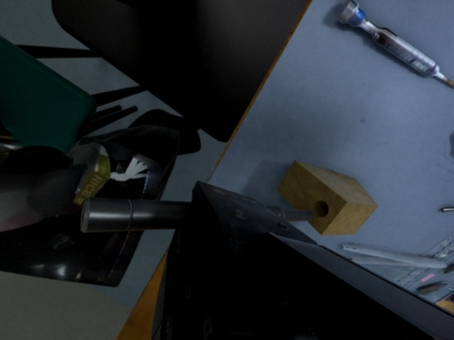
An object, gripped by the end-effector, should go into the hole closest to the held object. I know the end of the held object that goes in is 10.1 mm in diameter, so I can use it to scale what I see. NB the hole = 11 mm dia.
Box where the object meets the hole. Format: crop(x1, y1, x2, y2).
crop(270, 190, 370, 290)
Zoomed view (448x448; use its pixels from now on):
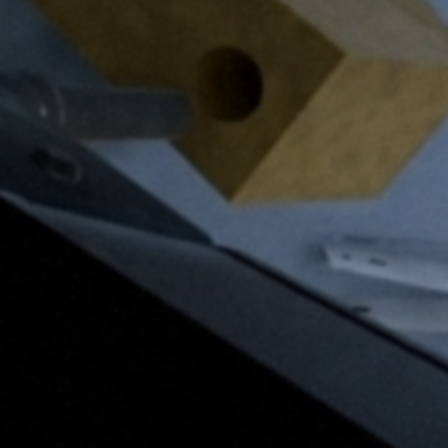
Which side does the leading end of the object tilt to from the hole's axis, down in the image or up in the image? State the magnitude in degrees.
1° up
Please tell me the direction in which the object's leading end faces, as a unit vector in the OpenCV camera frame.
[0.78, 0.12, 0.62]
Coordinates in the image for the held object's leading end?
[176, 114]
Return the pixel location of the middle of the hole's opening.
[226, 84]
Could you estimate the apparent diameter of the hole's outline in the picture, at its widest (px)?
77
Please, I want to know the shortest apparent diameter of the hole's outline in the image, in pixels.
70
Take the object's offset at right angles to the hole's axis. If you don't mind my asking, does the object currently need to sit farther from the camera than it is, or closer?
farther
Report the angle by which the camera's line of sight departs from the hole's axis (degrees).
30
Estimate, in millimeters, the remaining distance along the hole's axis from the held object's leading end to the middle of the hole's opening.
13.8 mm
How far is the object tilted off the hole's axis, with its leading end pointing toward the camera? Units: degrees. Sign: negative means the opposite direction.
-1
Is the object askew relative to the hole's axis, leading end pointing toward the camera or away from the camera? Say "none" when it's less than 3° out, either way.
none
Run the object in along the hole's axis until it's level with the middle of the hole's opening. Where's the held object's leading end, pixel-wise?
[231, 116]
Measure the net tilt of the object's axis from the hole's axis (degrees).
2
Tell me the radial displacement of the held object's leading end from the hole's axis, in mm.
4.6
